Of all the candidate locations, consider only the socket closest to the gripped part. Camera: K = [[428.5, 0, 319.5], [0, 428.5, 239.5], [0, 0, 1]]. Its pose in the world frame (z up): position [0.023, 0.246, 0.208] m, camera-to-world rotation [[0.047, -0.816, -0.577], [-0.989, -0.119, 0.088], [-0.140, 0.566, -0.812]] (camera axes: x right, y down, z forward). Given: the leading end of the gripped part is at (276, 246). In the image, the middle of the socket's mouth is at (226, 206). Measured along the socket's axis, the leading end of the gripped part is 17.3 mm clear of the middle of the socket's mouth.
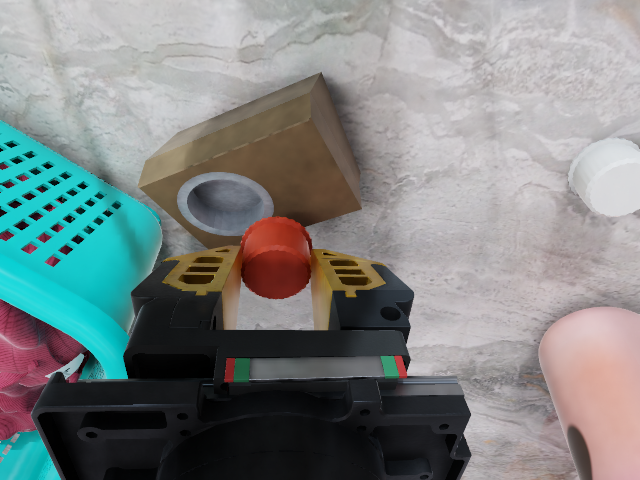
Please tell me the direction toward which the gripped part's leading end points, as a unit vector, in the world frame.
[-0.01, 0.21, -0.98]
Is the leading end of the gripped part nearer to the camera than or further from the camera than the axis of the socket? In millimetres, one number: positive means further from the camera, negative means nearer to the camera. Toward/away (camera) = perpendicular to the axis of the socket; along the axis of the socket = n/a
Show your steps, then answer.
Leading end at (276, 246), socket at (226, 206)
Gap along the axis ≈ 17.3 mm
Pushed straight in, it lands at (277, 218)
Its miss has a component of 6.6 px further from the camera
Scale that way ≈ 1.38 px/mm
Offset = 6.6 / 1.38 = 4.8 mm
=> 4.8
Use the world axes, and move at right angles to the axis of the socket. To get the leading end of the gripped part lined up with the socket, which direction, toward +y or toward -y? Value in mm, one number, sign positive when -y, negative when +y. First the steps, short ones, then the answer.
Move to the right ≈ -24.6 mm, along [-0.11, -0.97, -0.22]
Move further from the camera ≈ -4.8 mm, along [-0.95, 0.17, -0.26]
y: -24.6 × -0.97 + -4.8 × 0.17 = 23.0 mm
=> -23.0
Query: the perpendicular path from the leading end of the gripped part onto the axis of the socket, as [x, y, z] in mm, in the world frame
[7.3, 23.1, 6.7]
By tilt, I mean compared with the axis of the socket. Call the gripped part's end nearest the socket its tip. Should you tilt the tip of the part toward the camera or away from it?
toward
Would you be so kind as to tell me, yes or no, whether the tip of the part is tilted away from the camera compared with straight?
Yes
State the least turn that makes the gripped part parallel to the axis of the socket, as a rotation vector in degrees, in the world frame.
[-1, -17, -4]
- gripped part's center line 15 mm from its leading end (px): (276, 266)
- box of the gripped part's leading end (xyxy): [240, 216, 312, 274]
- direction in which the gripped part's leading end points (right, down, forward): [-0.07, -0.57, 0.82]
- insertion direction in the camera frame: [-0.03, -0.79, 0.61]
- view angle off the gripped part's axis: 36 degrees
